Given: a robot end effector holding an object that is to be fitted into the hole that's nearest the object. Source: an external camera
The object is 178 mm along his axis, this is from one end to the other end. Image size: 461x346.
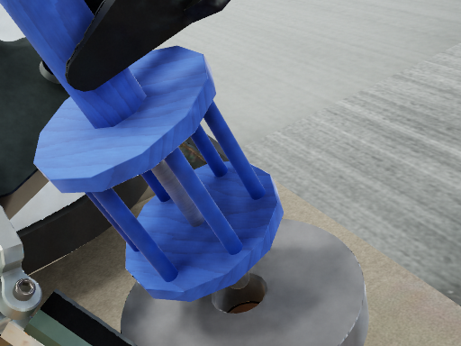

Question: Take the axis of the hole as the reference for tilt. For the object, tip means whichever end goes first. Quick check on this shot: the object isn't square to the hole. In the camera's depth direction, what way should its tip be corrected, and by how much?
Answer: Toward the camera, 7°
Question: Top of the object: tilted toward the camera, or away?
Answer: Toward
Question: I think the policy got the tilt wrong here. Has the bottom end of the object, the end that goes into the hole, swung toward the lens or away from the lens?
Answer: away
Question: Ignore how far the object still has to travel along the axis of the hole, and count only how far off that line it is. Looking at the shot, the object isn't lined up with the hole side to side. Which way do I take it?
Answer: Left
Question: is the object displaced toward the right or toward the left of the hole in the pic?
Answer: toward the right
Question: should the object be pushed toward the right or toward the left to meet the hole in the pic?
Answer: toward the left
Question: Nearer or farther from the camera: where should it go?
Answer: nearer
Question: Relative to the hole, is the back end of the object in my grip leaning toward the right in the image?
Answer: No
